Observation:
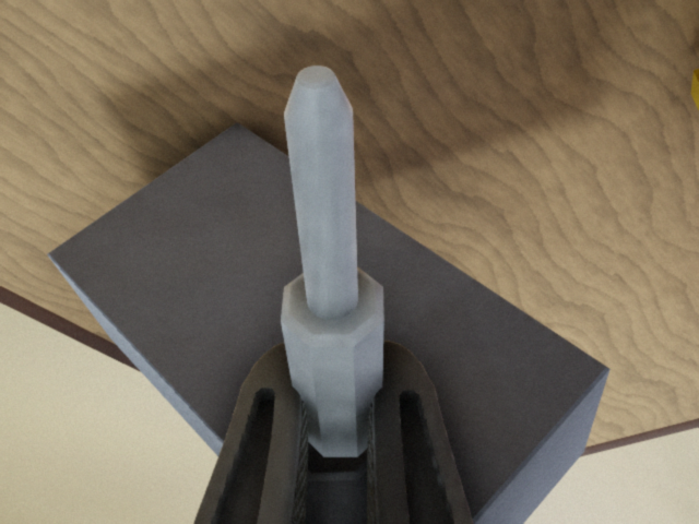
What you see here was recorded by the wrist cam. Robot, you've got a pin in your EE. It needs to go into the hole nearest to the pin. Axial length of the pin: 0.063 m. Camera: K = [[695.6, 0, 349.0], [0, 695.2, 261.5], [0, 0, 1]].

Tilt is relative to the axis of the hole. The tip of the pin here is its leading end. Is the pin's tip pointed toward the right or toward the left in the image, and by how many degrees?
Toward the left, 6.2°
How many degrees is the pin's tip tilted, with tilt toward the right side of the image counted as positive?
-6.2°
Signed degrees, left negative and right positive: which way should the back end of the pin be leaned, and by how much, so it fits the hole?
-6.2°
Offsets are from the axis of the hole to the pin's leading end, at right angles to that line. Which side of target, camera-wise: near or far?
Near.
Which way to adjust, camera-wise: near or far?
Far.
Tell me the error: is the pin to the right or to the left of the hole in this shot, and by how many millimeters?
To the right, 1.1 millimeters
